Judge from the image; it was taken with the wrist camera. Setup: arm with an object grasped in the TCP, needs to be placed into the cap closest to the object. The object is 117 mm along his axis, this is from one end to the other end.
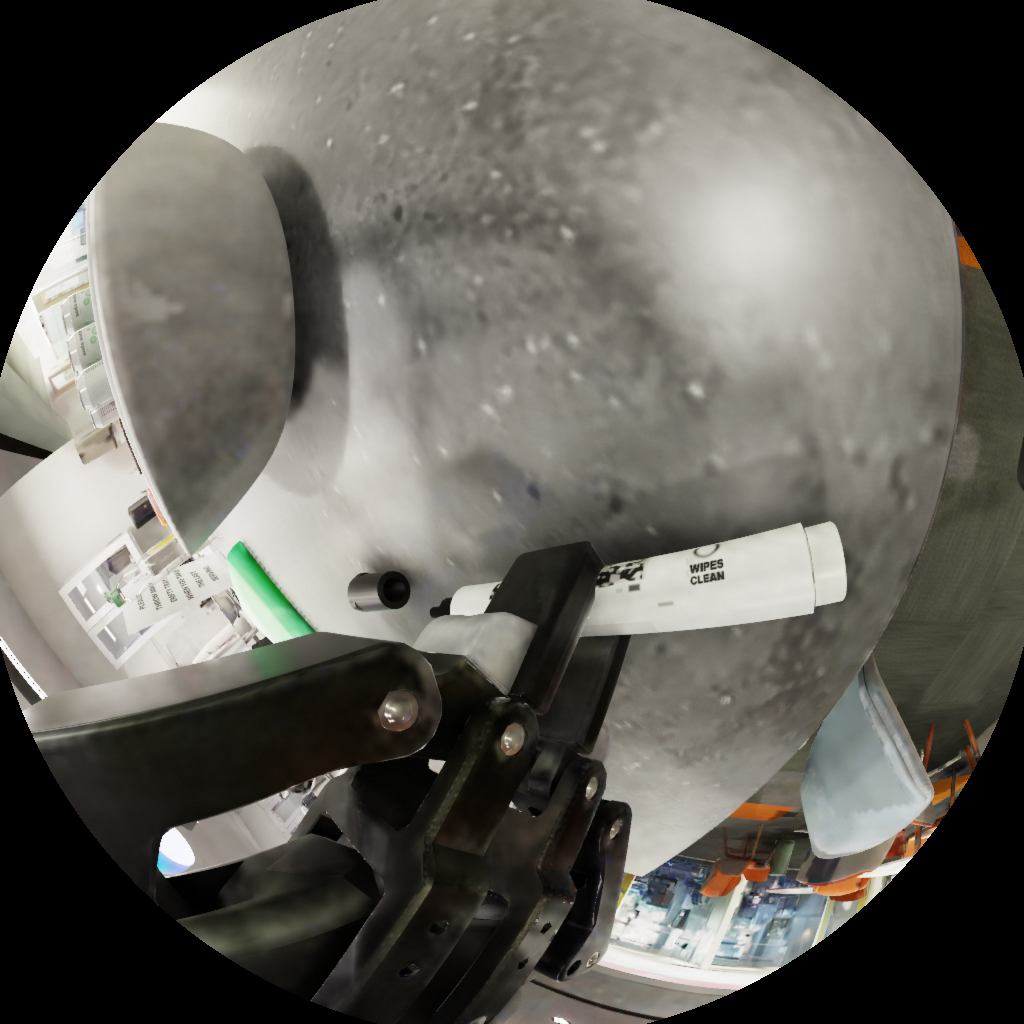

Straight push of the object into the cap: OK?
No. Move the object 9.5 mm toward the top of the picture and 2.4 mm to the far side. Then guide it straight in.
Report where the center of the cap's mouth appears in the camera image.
(394, 590)
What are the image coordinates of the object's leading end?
(431, 612)
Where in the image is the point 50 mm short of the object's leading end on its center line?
(546, 606)
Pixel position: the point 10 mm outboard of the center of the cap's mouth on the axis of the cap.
(406, 588)
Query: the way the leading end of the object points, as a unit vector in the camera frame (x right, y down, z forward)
[-0.73, 0.22, 0.64]
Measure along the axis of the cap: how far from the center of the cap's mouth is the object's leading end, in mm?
29.9 mm
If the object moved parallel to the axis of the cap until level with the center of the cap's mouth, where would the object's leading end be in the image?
(390, 613)
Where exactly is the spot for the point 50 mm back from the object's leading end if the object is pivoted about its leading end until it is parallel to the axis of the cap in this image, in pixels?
(545, 607)
